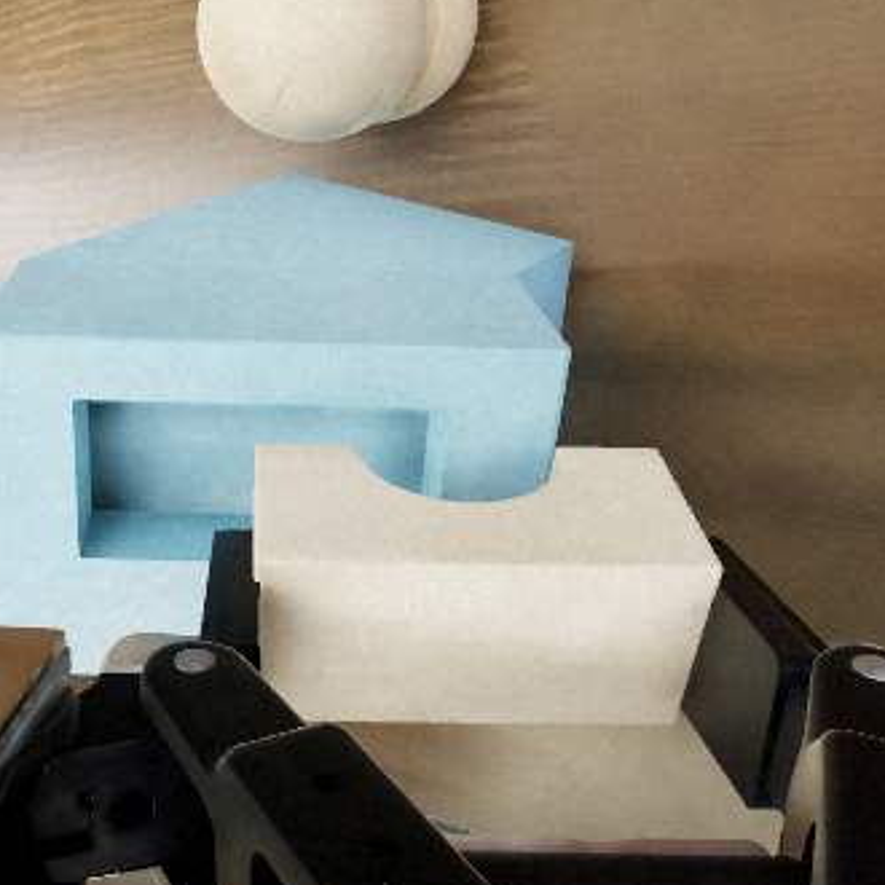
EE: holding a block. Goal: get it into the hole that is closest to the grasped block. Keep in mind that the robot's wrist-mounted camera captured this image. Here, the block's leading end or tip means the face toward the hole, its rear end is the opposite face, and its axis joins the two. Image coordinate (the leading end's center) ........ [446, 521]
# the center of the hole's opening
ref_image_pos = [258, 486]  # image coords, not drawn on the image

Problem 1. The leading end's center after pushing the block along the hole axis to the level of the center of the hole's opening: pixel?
[433, 483]
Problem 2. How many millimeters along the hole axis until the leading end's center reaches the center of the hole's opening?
13 mm
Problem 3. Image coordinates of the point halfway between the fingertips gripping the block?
[452, 574]
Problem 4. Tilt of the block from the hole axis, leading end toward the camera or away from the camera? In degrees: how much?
Toward, 7.1 degrees
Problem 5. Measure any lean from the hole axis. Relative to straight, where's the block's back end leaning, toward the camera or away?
It's leaning away from the camera.
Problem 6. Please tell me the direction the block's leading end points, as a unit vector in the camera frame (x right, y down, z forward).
[0.00, -0.55, 0.84]
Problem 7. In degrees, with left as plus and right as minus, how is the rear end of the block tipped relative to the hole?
+1.9°
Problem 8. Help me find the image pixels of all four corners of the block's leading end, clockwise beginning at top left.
[255, 441], [658, 445], [620, 594], [252, 590]
